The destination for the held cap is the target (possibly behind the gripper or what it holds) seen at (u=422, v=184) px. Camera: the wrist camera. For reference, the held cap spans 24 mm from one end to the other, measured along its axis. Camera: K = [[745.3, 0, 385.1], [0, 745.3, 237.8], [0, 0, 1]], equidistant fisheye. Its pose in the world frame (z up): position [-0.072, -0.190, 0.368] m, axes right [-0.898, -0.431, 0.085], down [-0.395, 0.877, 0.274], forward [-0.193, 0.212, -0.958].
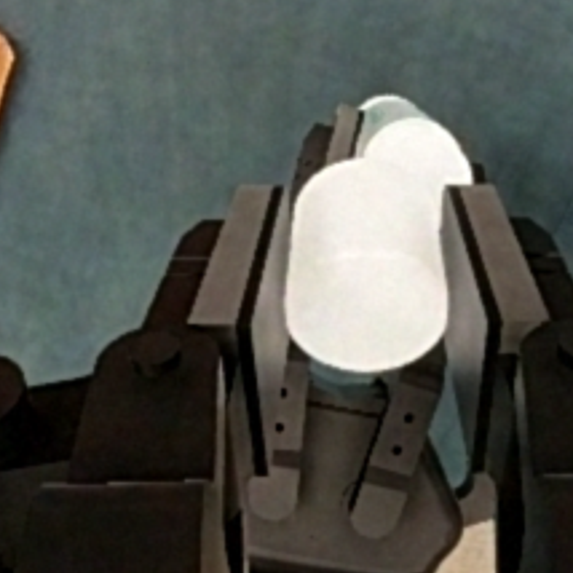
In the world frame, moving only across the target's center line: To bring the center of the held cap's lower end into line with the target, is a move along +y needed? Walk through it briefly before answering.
Move right ≈ 13.1 mm, along [-0.90, -0.43, 0.00]
Move toward the bottom of the picture ≈ -0.2 mm, along [-0.43, 0.90, 0.00]
y: 13.1 × -0.43 + -0.2 × 0.9 = -5.8 mm
So: No
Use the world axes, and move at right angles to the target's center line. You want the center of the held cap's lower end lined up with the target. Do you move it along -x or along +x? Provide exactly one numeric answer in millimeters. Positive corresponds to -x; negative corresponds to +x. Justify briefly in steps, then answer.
Move right ≈ 13.1 mm, along [-0.90, -0.43, 0.00]
Move toward the bottom of the picture ≈ -0.2 mm, along [-0.43, 0.90, 0.00]
x: 13.1 × -0.9 + -0.2 × -0.43 = -11.7 mm
So: 11.7
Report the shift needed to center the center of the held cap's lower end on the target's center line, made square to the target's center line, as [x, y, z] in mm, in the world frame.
[-11.8, -5.8, 0.0]
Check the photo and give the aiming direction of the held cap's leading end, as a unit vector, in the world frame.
[0.11, -0.34, -0.93]
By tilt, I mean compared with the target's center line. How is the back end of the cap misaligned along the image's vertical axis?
Tilted down
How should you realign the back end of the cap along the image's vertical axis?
Tilt it up
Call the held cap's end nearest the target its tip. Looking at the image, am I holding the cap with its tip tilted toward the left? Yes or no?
No
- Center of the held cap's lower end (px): [364, 218]
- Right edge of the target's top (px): [472, 184]
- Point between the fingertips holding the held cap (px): [366, 265]
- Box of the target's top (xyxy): [372, 135, 472, 232]
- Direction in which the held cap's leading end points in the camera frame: [-0.03, -0.60, 0.80]
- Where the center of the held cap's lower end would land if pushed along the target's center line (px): [357, 186]
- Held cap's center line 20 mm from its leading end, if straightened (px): [373, 254]
